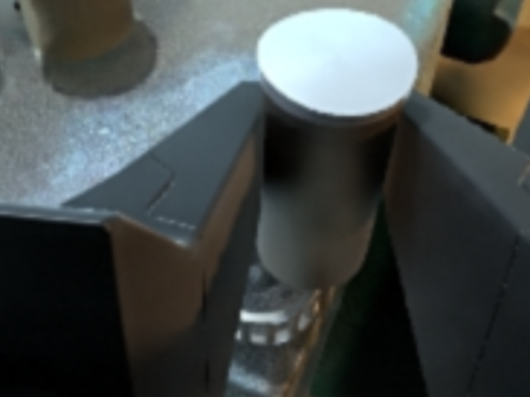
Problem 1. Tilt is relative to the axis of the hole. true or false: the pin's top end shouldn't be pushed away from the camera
true
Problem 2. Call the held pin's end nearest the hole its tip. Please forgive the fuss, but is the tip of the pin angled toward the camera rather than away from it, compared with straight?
Yes
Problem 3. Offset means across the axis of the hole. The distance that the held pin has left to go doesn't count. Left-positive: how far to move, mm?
9.3 mm
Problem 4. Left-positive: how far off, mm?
-9.3 mm
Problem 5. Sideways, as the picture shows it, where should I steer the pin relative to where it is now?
Further left
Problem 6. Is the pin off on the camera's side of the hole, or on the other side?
the camera's side
